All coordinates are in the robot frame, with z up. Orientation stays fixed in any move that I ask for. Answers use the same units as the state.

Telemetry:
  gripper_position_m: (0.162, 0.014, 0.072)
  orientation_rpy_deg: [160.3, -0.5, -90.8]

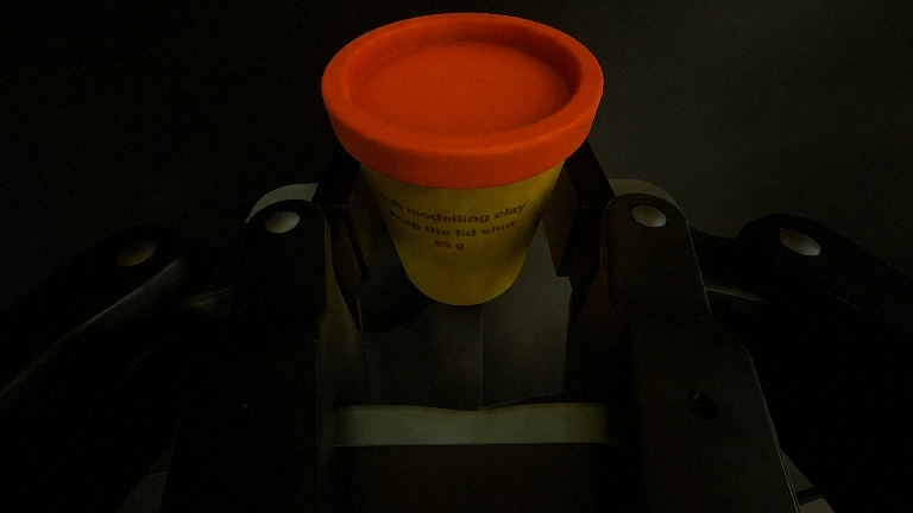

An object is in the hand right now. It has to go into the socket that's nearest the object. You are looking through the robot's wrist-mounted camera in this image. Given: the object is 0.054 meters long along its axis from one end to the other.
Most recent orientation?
[160.3, -0.5, -90.8]
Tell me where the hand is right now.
(0.162, 0.014, 0.072)
